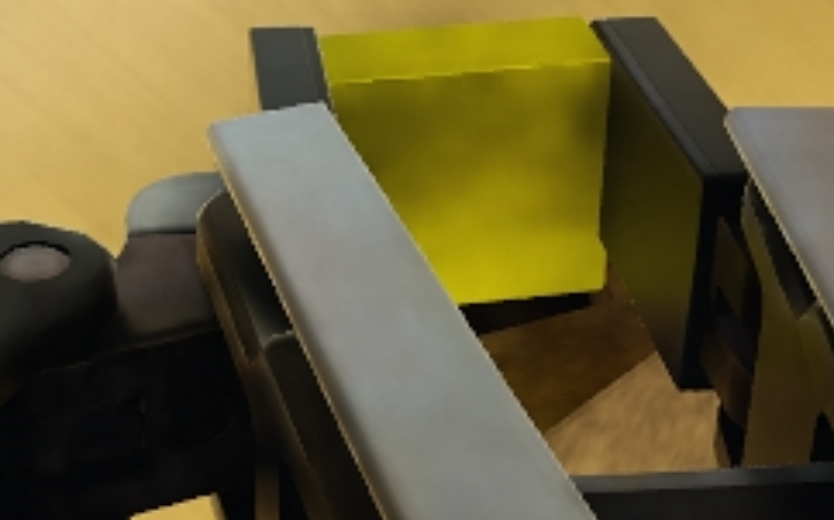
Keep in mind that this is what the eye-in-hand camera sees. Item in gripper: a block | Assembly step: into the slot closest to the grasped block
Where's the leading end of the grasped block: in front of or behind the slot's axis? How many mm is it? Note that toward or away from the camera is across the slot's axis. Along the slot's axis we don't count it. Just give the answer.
8.0 mm in front

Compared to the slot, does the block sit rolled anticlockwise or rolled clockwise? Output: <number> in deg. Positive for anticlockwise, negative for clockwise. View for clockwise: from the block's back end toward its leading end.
3

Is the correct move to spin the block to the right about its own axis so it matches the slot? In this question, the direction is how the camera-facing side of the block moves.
no

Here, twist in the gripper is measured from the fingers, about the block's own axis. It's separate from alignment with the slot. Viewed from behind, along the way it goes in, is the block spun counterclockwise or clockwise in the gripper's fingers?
counterclockwise

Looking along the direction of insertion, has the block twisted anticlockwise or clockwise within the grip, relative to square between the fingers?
anticlockwise

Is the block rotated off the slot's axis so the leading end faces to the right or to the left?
left

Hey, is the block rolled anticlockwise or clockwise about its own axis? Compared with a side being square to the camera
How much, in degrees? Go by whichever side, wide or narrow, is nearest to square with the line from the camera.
17 degrees anticlockwise

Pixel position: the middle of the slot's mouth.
(457, 306)

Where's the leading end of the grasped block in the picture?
(444, 277)

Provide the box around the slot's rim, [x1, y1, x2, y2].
[307, 241, 617, 376]

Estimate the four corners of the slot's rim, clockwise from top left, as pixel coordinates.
(307, 312), (579, 241), (617, 299), (326, 376)

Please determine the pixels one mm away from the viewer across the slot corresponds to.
4.8

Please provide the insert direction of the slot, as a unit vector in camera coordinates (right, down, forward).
[0.23, 0.89, 0.38]

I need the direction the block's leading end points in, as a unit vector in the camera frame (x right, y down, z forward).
[0.02, 0.91, 0.40]

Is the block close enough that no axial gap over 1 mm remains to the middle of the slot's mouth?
no

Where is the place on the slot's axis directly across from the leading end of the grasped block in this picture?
(443, 239)
